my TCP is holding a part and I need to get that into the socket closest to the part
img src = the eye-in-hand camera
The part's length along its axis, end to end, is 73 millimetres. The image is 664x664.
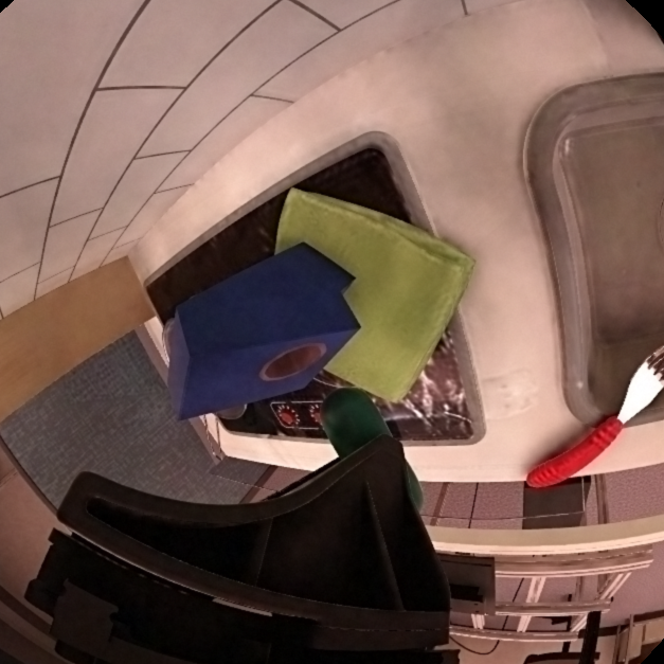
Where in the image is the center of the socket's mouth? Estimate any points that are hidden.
[293, 362]

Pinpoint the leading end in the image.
[334, 390]

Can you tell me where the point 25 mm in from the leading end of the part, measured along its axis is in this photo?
[360, 437]

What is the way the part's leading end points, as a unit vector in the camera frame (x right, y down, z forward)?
[-0.46, -0.83, 0.32]

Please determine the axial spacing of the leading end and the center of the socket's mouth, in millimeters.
16.5 mm

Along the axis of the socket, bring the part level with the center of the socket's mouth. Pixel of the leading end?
[319, 360]

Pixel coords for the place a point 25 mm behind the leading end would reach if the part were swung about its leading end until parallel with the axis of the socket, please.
[358, 438]

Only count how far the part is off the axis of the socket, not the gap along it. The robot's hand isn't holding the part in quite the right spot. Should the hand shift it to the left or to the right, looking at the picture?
It should shift it to the left.

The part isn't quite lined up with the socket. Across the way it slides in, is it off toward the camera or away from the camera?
away

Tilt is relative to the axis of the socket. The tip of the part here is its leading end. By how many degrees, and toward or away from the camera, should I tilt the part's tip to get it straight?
3 degrees, away from the camera.

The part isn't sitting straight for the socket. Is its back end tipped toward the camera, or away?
Away

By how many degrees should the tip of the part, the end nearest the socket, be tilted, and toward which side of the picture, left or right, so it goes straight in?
2° to the right
